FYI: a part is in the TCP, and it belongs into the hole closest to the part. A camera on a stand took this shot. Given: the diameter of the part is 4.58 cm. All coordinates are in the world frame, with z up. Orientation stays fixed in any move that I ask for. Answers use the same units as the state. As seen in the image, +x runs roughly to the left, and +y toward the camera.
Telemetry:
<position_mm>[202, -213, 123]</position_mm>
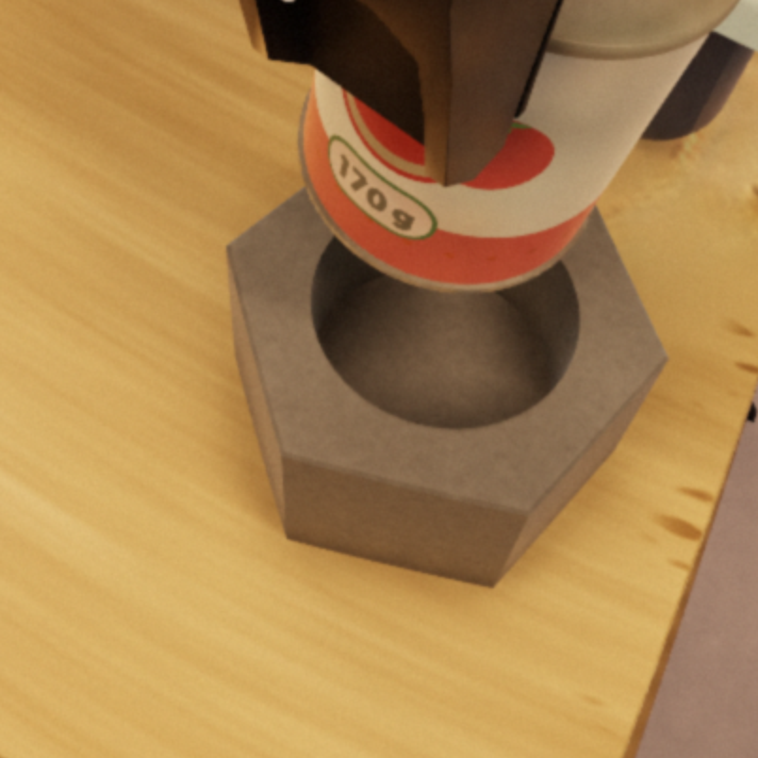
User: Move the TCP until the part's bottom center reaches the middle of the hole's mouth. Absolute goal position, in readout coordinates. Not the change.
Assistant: [197, -210, 86]
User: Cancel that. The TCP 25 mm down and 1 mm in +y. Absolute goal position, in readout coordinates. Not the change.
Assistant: [202, -212, 98]
